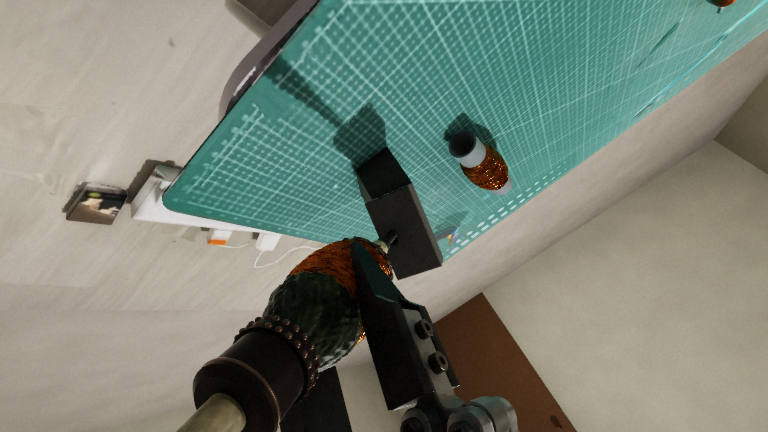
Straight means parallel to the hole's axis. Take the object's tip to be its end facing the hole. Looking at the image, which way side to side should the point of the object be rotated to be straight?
Left
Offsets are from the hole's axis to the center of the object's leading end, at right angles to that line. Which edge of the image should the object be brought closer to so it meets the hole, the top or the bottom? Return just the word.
bottom
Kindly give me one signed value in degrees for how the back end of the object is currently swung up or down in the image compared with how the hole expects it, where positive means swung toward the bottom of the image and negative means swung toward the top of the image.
+3°
